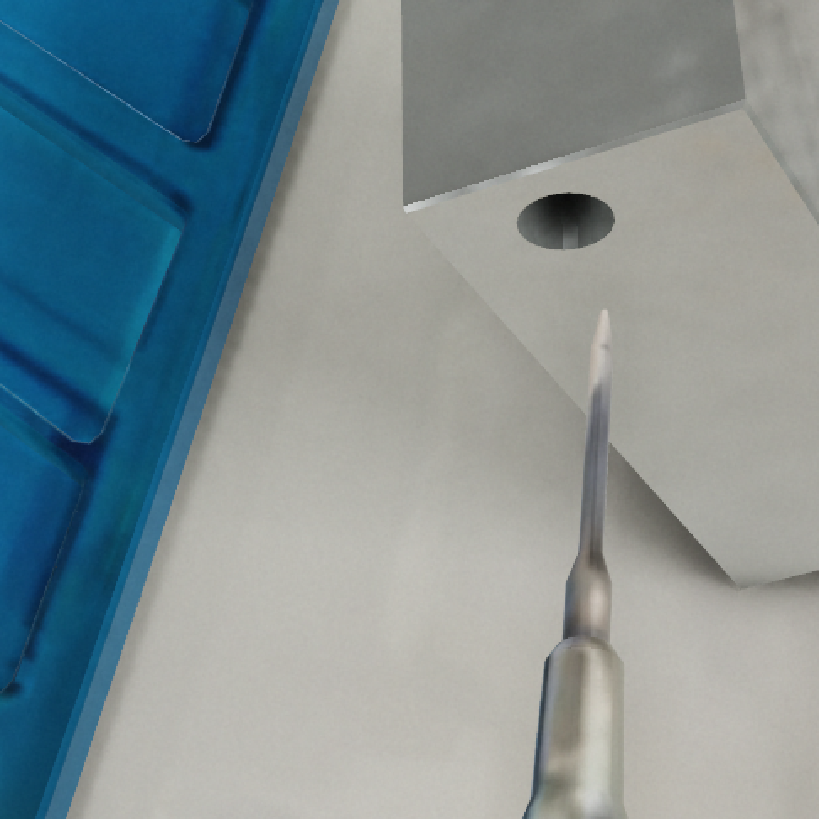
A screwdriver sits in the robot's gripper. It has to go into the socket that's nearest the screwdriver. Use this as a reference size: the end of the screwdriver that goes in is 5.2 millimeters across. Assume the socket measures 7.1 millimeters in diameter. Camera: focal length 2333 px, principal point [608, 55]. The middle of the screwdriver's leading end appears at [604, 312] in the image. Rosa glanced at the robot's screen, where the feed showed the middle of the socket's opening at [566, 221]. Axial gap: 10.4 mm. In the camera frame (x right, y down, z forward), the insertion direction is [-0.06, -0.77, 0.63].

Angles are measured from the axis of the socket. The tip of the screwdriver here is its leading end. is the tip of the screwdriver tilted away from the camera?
yes
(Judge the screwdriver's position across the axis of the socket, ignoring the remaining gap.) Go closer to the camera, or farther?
Farther.
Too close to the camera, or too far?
Too close.
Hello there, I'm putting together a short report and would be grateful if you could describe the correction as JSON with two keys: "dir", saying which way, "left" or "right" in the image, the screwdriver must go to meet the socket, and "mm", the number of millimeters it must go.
{"dir": "left", "mm": 2}
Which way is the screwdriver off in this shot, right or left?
It's off to the right.
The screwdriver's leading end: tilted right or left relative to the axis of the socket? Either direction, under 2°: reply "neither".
right
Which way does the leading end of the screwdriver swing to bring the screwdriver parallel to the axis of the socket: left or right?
left
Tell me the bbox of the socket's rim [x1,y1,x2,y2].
[517, 193, 614, 249]
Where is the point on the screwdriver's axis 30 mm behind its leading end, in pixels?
[581, 719]
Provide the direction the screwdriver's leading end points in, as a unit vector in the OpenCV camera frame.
[0.05, -0.75, 0.66]
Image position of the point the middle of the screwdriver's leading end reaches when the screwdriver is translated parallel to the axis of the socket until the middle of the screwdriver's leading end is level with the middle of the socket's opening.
[595, 190]
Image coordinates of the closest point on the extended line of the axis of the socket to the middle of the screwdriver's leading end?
[573, 343]
